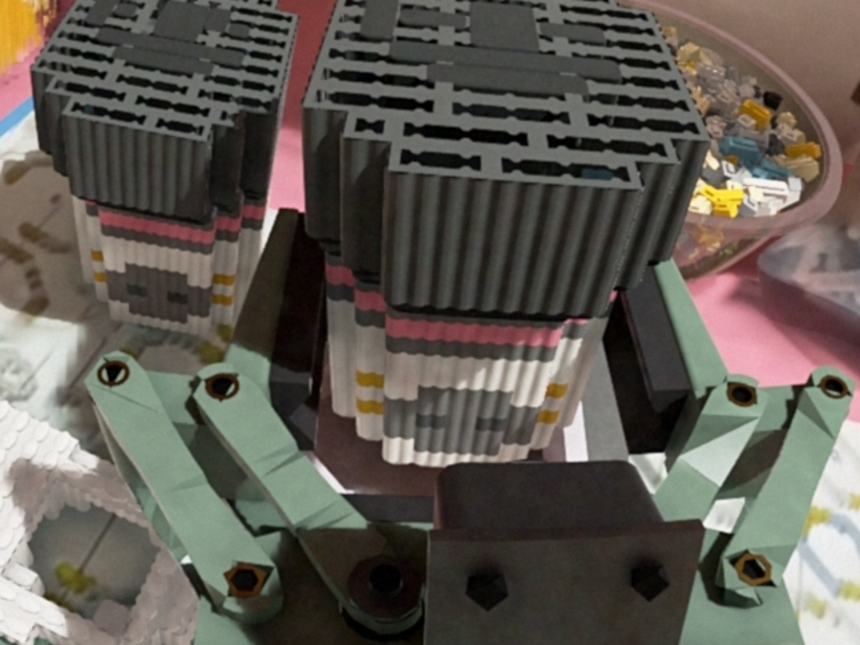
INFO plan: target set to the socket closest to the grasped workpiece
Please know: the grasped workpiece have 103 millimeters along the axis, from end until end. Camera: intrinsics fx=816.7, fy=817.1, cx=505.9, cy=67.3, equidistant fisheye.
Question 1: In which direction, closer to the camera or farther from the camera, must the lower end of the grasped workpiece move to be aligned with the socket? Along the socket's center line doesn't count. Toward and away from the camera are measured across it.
Closer
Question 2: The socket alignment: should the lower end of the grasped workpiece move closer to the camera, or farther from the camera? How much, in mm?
8.4 mm closer
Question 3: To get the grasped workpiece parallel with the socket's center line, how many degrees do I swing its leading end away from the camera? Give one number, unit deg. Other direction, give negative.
+1
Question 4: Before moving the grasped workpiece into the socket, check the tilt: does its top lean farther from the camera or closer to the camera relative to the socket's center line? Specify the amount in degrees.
1 deg farther
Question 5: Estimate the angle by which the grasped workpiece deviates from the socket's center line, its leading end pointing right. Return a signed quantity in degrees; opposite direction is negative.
+9
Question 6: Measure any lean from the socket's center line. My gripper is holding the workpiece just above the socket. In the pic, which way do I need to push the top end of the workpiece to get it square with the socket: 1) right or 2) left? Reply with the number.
1
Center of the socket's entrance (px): (444, 427)
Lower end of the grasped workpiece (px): (453, 387)
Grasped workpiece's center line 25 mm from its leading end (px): (462, 322)
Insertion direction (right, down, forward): [-0.27, 0.82, 0.51]
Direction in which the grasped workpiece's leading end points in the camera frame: [-0.13, 0.88, 0.47]
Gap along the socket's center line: 6.6 mm
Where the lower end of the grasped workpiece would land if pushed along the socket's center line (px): (447, 401)
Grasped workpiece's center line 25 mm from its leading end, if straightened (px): (476, 329)
